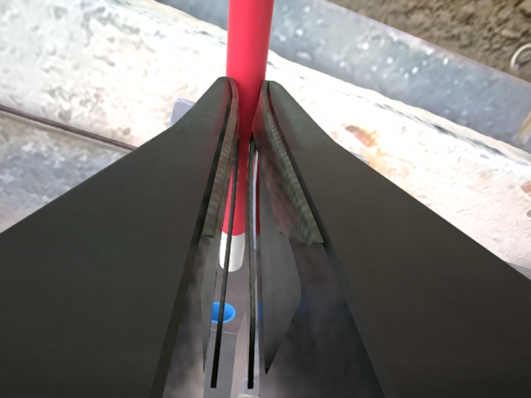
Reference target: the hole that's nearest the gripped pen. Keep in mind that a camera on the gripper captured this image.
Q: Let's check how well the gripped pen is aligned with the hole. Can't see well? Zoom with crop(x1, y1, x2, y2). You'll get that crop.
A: crop(140, 130, 340, 330)
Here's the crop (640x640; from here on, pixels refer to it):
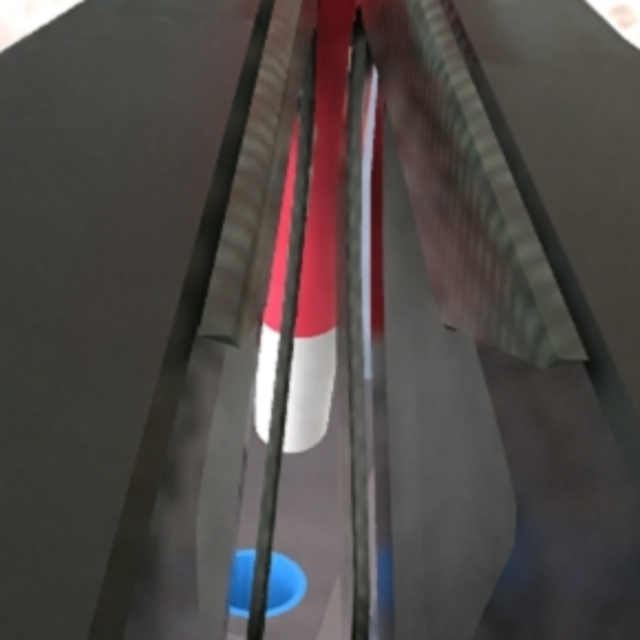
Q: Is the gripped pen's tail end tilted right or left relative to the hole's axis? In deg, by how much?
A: 1° left
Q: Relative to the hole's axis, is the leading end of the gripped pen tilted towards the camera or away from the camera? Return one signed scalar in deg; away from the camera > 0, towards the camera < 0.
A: +21
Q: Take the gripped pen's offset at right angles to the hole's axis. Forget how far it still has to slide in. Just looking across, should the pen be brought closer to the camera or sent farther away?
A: closer
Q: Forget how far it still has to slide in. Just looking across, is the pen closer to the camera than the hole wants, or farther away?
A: farther away
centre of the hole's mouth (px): (255, 582)
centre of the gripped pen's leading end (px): (290, 427)
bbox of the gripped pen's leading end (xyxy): [254, 399, 326, 457]
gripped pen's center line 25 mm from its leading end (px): (303, 270)
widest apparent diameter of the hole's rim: 86 px
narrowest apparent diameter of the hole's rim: 57 px
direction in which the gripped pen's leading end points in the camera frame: [-0.11, 0.72, 0.68]
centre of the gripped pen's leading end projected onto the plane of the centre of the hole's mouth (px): (278, 568)
